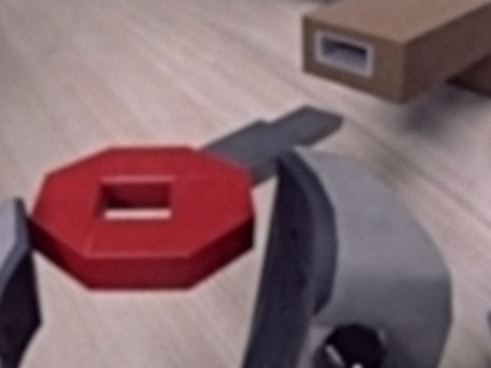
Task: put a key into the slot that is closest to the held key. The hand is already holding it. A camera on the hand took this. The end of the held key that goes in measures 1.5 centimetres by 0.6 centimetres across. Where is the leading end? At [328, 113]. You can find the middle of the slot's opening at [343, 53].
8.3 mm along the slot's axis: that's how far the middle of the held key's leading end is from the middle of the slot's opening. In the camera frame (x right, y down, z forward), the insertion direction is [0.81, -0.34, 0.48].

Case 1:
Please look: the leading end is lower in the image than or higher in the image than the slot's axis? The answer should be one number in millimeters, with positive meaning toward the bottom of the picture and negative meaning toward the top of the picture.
12.5

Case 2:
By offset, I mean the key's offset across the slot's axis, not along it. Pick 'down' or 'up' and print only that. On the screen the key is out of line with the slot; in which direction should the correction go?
up

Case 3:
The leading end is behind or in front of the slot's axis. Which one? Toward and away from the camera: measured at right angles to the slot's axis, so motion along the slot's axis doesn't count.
Behind

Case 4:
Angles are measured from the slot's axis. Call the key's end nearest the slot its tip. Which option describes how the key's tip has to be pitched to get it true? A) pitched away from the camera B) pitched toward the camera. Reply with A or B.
B

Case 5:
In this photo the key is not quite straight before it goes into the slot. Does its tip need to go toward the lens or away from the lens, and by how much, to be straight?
Toward the lens, 8°

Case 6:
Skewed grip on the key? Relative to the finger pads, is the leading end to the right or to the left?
Right

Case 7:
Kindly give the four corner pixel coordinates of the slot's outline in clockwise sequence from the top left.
[319, 34], [368, 47], [367, 74], [319, 59]

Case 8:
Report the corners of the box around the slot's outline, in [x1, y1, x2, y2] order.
[319, 34, 368, 74]

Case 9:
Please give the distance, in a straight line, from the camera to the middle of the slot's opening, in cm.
17.4 cm

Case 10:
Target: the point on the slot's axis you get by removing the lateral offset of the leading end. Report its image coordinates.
[323, 62]

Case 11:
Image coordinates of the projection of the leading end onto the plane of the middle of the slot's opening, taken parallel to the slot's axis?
[348, 103]
